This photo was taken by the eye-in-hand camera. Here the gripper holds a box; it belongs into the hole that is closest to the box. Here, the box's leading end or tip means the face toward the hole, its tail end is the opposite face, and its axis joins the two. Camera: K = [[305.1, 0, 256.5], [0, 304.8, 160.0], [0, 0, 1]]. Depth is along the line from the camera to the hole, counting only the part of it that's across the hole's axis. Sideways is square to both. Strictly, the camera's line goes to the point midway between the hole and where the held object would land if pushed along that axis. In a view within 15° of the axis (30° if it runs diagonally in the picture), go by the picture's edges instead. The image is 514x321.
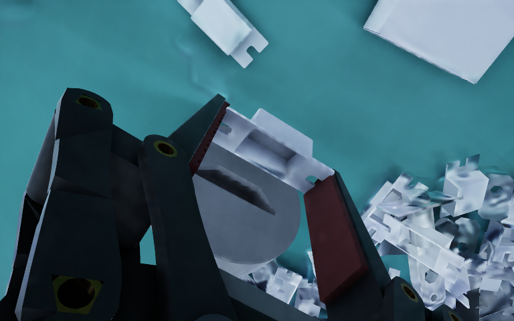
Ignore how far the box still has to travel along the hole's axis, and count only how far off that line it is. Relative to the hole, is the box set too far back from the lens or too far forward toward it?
Too far forward toward the lens, 7.1 mm.

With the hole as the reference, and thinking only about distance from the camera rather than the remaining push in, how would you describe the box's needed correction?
Further from the camera

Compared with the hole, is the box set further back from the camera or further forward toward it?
Further forward
